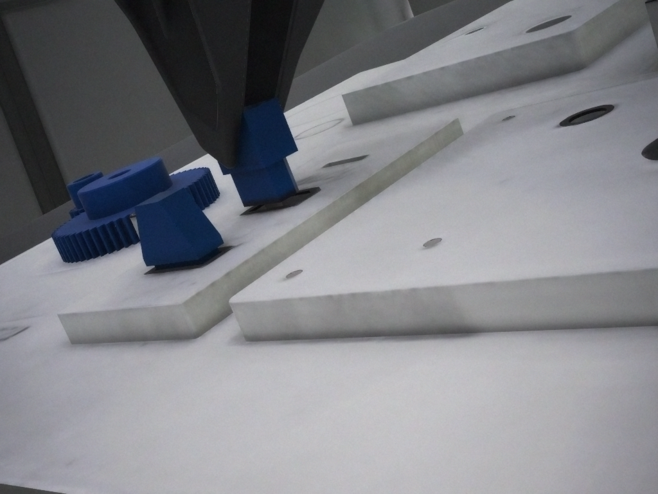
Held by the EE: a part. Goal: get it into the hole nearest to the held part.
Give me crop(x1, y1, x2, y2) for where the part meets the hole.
crop(170, 70, 350, 250)
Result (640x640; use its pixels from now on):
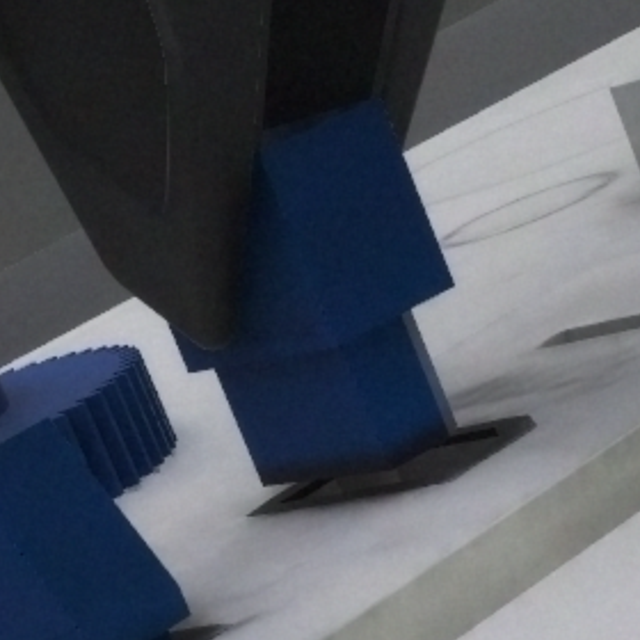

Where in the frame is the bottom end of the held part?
(370, 454)

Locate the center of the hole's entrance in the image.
(400, 463)

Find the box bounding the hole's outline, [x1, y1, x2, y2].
[276, 429, 498, 504]

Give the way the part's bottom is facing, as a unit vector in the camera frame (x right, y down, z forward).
[0.36, 0.90, 0.23]

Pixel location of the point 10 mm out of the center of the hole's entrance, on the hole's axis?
(350, 341)

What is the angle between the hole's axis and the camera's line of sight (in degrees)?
79

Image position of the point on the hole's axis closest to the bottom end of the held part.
(391, 441)

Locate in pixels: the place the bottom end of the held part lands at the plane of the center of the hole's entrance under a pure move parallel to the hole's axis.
(379, 476)

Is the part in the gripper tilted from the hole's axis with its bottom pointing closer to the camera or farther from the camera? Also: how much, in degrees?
1° closer

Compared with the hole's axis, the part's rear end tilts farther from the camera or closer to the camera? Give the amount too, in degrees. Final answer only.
1° farther

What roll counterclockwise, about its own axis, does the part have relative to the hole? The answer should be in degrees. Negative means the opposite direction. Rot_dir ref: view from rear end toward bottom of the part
-10

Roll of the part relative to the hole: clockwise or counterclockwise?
clockwise

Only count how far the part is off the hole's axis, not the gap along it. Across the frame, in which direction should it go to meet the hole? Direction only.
right

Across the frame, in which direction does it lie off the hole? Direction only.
left
